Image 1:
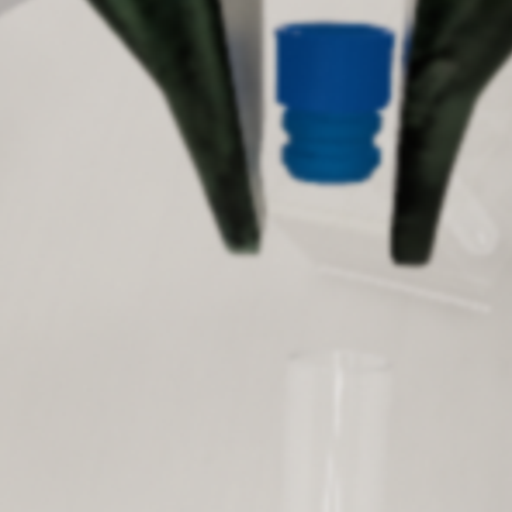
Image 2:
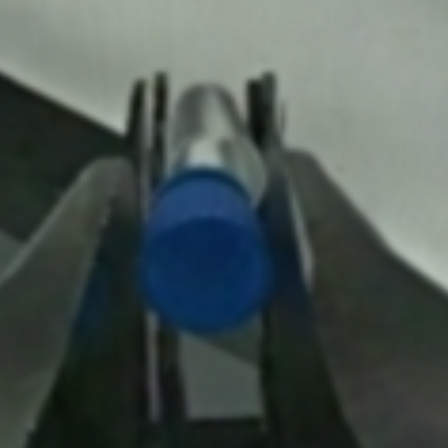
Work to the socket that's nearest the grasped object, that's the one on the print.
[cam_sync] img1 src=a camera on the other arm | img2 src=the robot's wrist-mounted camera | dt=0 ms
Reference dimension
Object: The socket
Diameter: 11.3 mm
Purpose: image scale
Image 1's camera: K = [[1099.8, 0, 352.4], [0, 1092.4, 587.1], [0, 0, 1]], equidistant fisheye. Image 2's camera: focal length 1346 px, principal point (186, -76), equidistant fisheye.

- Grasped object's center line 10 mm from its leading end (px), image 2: (203, 247)
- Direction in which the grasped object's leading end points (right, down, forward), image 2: [-0.01, -0.21, 0.98]
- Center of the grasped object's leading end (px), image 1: (330, 174)
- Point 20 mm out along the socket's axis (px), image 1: (348, 186)
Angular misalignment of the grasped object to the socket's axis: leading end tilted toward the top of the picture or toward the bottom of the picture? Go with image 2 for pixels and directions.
Up
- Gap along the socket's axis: 21.3 mm
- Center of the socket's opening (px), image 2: (215, 178)
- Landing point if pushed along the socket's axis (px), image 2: (199, 175)
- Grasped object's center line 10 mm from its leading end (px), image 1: (333, 88)
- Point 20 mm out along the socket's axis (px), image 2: (220, 206)
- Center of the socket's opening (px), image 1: (339, 360)
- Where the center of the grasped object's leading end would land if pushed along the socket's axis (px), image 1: (321, 358)
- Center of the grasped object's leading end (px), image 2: (201, 206)
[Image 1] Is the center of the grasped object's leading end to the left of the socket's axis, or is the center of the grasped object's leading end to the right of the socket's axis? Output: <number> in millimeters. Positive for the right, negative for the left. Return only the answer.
-2.0
